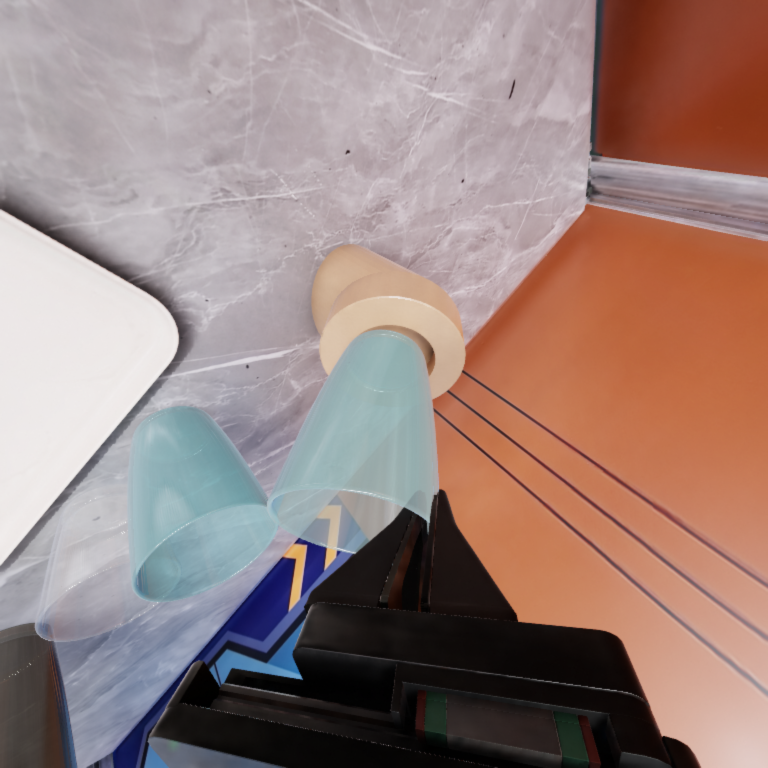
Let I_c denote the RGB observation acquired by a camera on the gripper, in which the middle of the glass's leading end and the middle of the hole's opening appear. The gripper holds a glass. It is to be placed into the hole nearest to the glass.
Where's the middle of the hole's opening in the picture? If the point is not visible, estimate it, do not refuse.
[391, 361]
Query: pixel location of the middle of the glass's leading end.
[385, 361]
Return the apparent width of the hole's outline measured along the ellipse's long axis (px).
88 px
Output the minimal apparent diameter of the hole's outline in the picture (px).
65 px
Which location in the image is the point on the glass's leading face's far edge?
[382, 388]
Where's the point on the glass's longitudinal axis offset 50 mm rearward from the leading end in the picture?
[374, 417]
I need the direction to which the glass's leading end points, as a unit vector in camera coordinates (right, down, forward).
[0.14, -0.72, 0.68]
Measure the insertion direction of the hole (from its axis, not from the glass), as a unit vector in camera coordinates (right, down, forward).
[0.08, -0.72, 0.69]
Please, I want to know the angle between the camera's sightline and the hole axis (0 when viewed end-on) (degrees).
42 degrees
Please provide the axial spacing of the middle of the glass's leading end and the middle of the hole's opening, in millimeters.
9.4 mm
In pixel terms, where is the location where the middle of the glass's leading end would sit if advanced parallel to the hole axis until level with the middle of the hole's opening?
[386, 352]
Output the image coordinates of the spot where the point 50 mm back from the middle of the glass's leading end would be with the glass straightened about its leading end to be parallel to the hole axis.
[378, 417]
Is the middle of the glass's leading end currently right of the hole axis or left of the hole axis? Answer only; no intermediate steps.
left
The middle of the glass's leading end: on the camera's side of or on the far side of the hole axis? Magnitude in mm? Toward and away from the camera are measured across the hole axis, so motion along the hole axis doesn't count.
camera's side, 7.6 mm
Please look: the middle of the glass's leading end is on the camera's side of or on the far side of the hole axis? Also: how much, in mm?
camera's side, 7.6 mm
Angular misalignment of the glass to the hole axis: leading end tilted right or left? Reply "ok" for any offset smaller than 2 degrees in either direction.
right
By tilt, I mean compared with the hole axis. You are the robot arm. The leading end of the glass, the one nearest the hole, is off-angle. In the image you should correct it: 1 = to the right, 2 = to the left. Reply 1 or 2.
2
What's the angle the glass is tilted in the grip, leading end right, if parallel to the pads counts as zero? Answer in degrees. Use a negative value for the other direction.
1
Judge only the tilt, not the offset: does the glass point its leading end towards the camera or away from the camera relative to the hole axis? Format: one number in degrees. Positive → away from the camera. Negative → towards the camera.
-1
